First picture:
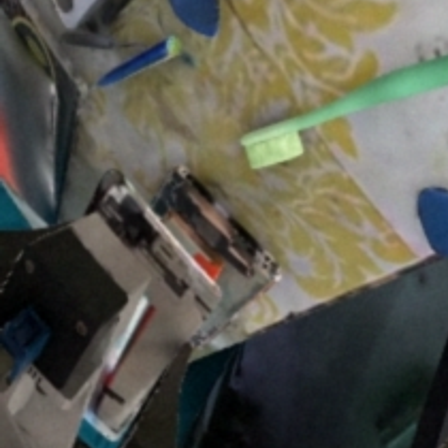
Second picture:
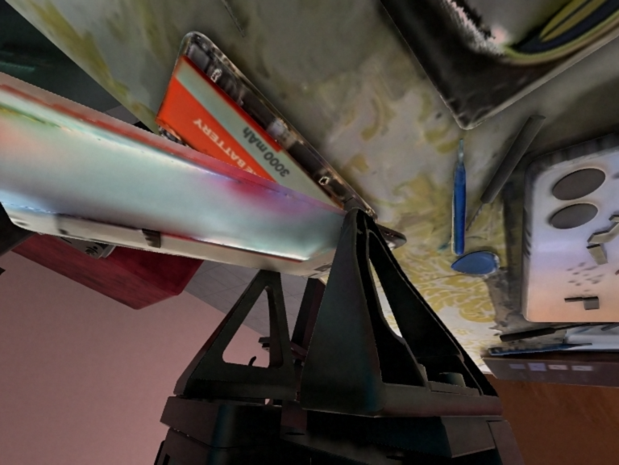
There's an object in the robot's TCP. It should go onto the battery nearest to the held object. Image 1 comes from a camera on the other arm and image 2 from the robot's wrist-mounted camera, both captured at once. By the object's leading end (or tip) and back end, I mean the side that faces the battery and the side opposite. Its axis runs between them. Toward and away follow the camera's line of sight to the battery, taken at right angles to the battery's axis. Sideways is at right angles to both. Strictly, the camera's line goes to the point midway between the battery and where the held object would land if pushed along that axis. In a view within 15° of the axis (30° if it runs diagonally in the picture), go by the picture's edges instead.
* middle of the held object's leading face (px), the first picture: [106, 324]
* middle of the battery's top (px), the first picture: [170, 287]
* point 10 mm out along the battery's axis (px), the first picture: [162, 299]
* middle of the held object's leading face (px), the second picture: [257, 229]
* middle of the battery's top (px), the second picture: [254, 167]
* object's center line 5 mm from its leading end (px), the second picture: [257, 238]
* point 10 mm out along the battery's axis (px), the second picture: [248, 175]
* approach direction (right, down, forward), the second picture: [0.23, -0.71, 0.67]
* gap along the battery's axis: 52.9 mm
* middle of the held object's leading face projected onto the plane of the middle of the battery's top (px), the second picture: [288, 173]
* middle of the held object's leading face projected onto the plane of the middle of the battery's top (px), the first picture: [158, 257]
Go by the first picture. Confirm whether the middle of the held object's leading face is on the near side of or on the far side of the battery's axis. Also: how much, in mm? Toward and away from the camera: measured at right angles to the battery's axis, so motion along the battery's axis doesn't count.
near side, 18.0 mm
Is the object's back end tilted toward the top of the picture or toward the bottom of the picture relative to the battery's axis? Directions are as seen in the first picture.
up
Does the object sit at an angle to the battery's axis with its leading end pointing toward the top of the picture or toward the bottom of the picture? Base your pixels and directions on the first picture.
down
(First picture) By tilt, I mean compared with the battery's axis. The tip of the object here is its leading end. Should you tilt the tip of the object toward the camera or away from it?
toward
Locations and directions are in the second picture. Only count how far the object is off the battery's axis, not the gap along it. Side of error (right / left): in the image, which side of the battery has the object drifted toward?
Right
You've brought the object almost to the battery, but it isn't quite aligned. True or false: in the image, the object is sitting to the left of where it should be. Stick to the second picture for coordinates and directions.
False
